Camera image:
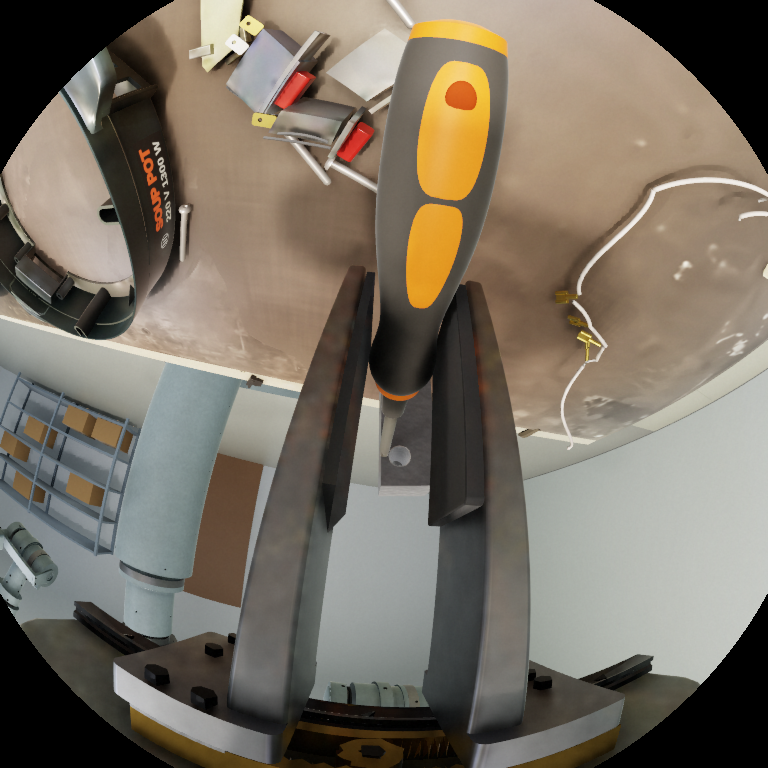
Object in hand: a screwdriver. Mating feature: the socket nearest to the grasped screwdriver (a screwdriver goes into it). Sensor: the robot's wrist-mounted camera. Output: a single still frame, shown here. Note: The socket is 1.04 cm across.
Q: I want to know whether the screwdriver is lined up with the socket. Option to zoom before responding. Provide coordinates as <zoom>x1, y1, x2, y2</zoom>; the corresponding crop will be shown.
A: <zoom>320, 400, 420, 500</zoom>
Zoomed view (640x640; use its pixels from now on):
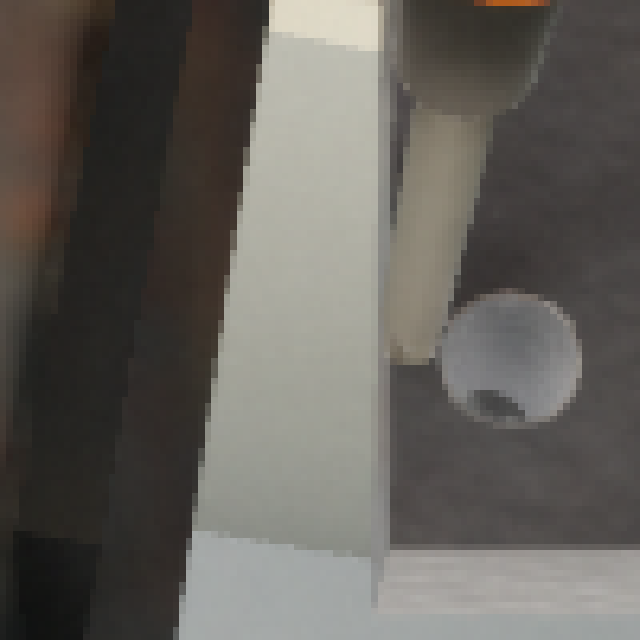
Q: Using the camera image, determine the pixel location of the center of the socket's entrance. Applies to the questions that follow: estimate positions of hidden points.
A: [510, 359]
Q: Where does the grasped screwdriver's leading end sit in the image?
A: [404, 355]
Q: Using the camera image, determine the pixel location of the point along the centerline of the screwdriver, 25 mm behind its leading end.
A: [432, 219]
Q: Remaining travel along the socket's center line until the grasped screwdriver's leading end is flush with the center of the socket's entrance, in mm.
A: 0 mm
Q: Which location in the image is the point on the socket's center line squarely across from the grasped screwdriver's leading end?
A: [510, 358]
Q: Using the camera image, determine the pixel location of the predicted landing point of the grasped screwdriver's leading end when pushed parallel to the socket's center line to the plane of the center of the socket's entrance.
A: [404, 356]
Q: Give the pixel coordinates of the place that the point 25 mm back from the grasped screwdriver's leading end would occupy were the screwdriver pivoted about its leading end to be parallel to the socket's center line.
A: [422, 257]
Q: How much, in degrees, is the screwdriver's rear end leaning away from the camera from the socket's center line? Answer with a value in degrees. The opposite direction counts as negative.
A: 7
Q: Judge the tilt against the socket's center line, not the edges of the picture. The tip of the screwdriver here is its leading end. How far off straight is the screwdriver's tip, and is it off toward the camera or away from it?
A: 7°, toward the camera
